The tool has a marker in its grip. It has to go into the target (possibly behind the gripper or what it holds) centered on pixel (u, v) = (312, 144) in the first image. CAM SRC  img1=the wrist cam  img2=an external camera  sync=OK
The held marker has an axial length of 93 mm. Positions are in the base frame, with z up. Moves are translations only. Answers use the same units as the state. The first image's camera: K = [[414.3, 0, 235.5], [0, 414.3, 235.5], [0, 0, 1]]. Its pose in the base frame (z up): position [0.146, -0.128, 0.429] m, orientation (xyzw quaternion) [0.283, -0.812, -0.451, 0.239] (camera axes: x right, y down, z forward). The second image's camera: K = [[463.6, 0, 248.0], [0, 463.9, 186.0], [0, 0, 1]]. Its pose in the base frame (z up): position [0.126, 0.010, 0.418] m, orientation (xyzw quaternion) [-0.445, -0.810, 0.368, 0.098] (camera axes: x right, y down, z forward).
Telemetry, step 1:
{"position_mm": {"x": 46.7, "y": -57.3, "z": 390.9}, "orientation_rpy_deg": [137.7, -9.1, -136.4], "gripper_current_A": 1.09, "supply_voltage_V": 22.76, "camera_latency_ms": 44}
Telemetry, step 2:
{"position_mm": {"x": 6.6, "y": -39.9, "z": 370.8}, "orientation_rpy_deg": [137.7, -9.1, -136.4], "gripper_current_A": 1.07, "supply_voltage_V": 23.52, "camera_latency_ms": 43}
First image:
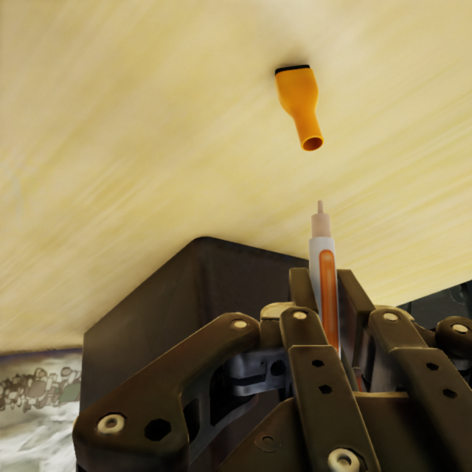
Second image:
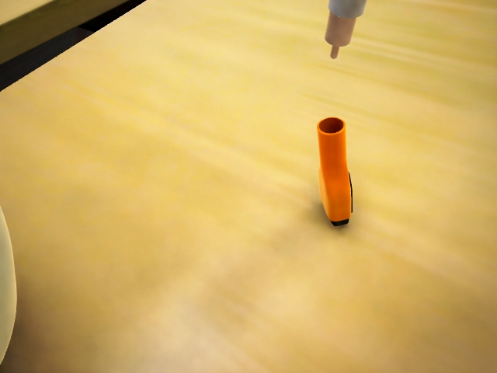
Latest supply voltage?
23.52 V
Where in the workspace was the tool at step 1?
{"x": 46.7, "y": -57.3, "z": 390.9}
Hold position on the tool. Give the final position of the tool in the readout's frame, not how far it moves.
{"x": 6.6, "y": -39.9, "z": 370.8}
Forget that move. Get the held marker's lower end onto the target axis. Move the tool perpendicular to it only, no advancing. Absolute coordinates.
{"x": 5.0, "y": -42.9, "z": 370.8}
